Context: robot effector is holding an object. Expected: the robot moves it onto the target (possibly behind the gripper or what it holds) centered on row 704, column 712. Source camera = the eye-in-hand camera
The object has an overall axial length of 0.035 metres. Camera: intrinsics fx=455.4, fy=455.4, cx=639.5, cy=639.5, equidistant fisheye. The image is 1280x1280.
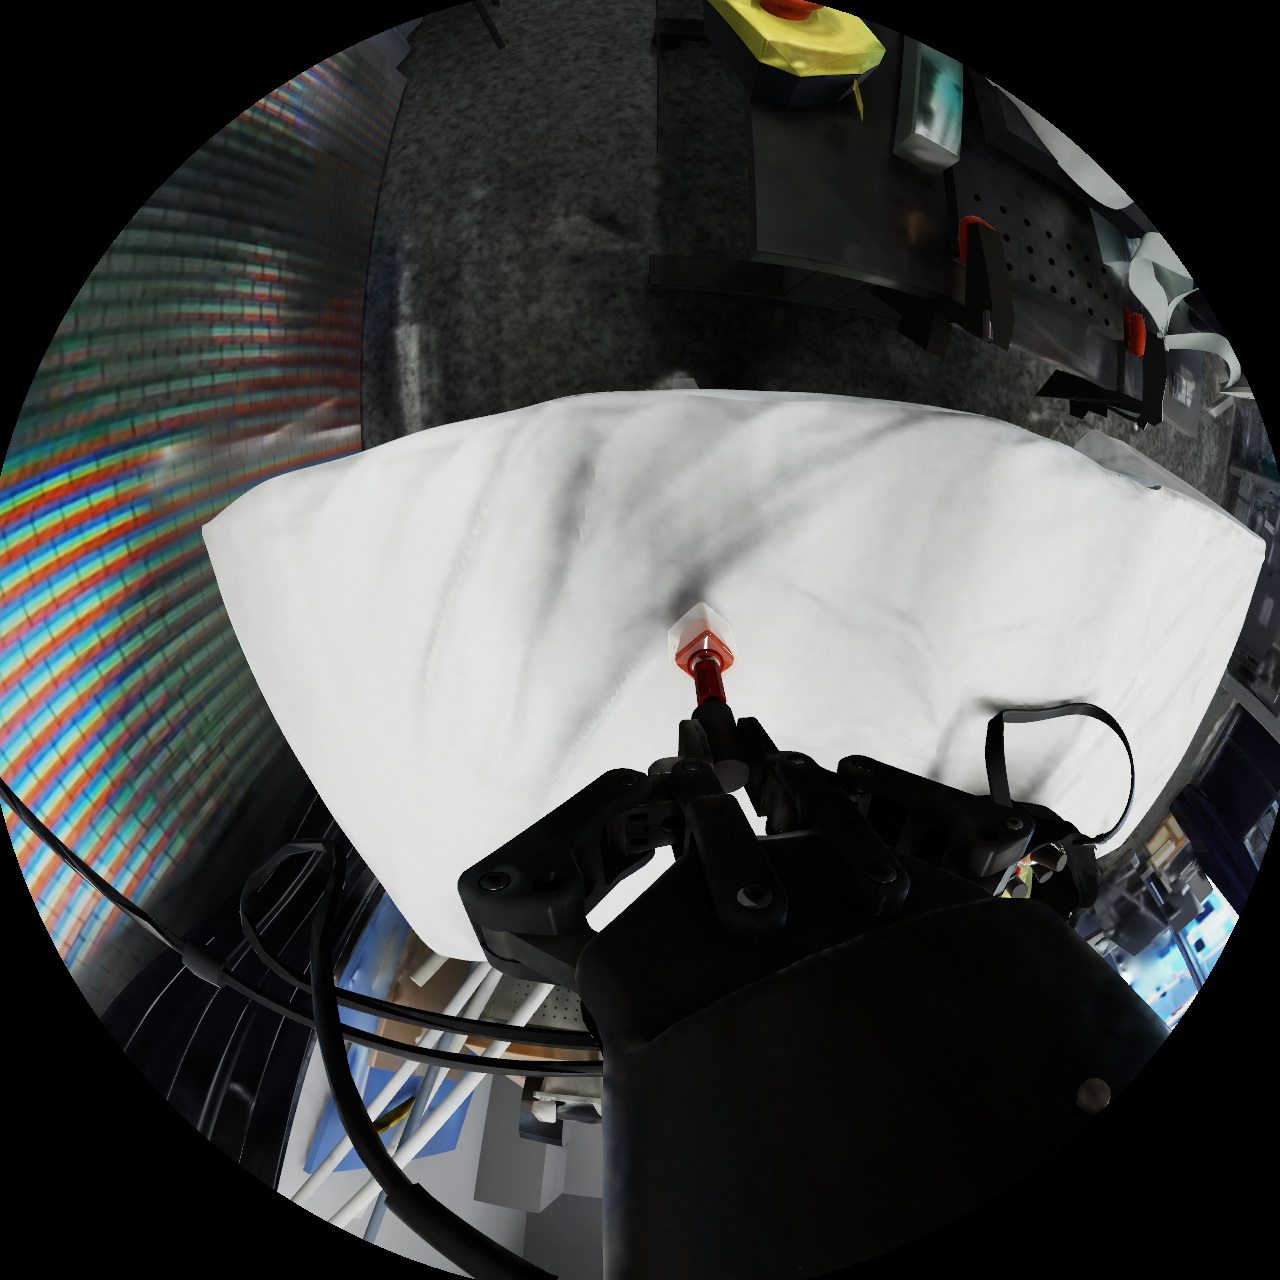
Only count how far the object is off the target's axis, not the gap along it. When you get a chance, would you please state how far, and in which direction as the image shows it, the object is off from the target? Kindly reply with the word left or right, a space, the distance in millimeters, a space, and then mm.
left 1.0 mm

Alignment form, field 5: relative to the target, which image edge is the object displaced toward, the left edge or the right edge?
Left edge

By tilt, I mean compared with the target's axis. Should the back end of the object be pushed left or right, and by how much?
Left, 3°

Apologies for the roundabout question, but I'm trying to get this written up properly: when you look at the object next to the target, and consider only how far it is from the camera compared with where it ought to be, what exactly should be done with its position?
Move it farther from the camera

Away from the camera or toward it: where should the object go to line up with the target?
Away from it
